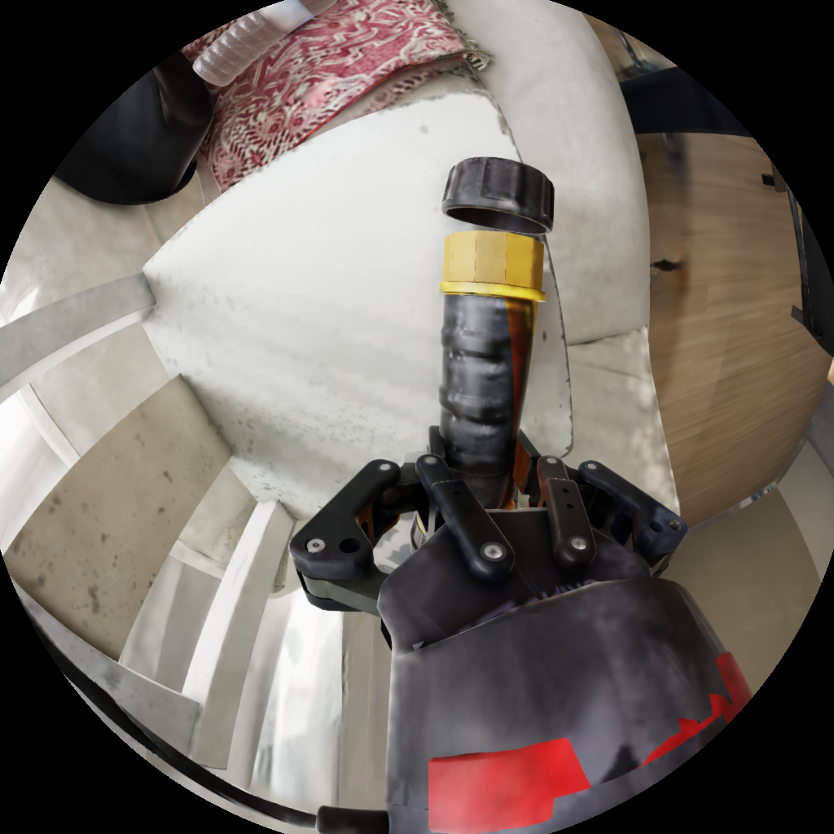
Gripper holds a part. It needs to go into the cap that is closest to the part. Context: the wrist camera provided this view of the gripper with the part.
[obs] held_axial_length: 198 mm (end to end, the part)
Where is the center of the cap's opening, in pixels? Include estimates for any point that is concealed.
x=496, y=220

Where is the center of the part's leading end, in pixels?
x=494, y=242

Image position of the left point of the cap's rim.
x=446, y=213

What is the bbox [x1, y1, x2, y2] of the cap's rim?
[446, 207, 546, 233]

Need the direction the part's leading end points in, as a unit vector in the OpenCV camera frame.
[0.03, -0.92, -0.38]

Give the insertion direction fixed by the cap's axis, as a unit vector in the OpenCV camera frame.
[0.12, -0.87, -0.48]

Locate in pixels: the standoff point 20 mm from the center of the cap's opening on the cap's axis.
x=490, y=260

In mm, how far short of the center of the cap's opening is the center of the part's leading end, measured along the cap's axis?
11 mm

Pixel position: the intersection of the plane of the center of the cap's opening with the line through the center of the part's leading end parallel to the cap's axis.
x=497, y=220

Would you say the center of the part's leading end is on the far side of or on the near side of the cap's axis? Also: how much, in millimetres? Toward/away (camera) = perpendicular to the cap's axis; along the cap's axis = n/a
Can't tell exactly from this view: probably between 5 mm to the near side and 7 mm to the far side. A closer look or another angle would help.

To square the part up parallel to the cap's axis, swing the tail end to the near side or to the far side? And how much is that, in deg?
far side, 5 degrees

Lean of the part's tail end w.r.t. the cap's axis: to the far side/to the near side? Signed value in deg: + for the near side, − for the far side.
+5
